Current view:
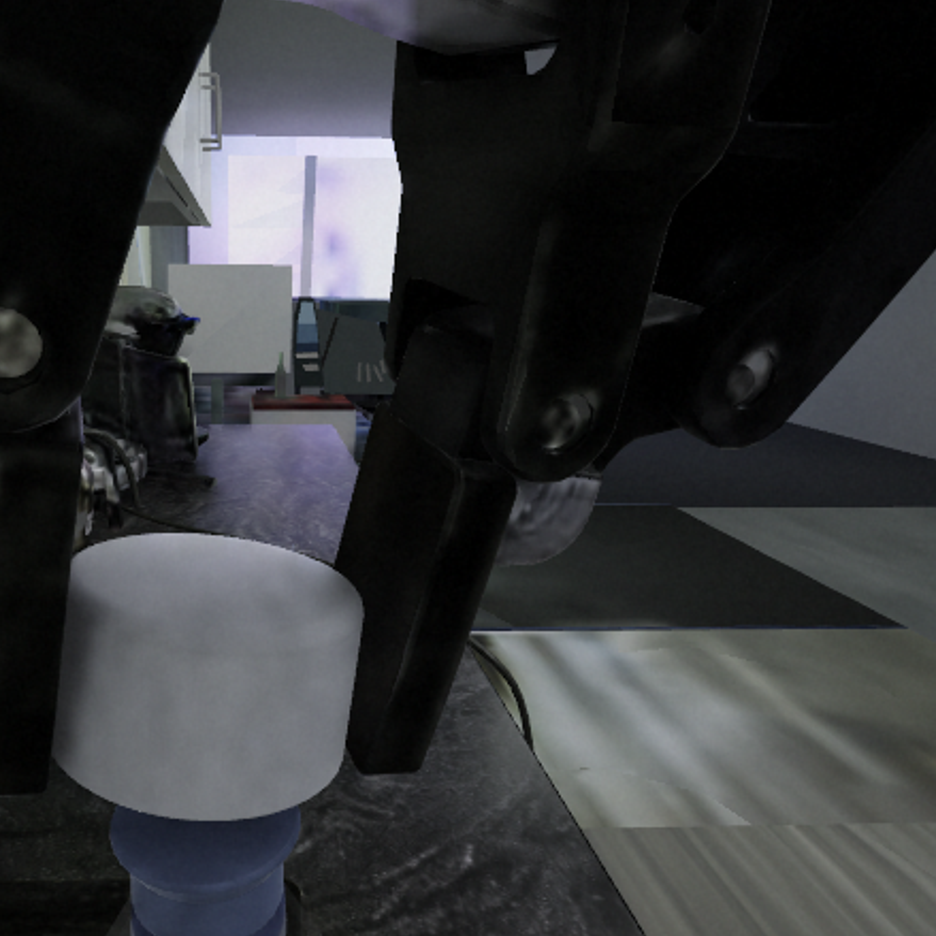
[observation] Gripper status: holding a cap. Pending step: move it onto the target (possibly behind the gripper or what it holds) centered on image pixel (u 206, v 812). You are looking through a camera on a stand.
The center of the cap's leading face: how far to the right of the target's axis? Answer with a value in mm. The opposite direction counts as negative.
-0.8
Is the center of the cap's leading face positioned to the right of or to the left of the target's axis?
left
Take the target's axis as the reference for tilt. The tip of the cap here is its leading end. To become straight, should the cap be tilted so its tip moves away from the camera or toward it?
It should be tilted so its tip moves away from the camera.
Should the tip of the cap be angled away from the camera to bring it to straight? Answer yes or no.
yes
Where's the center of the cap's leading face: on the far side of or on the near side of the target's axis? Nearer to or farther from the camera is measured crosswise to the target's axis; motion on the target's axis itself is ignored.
far side
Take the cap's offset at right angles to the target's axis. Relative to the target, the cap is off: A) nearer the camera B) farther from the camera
B
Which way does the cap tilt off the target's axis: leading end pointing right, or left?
left
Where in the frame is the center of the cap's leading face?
(197,728)
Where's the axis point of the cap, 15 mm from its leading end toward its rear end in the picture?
(213,598)
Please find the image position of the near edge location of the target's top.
(208,884)
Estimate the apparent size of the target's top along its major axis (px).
193 px
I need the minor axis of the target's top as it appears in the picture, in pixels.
128 px
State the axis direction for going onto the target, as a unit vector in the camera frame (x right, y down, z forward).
[-0.01, 0.97, 0.26]
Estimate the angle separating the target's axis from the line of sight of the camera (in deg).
52°
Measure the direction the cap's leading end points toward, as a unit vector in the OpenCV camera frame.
[-0.13, 0.97, 0.20]
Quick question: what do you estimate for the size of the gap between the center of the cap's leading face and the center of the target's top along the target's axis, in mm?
9.0 mm
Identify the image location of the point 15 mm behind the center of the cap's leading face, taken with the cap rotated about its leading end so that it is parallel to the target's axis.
(195,600)
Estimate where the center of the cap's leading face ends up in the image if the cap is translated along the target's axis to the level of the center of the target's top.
(198,799)
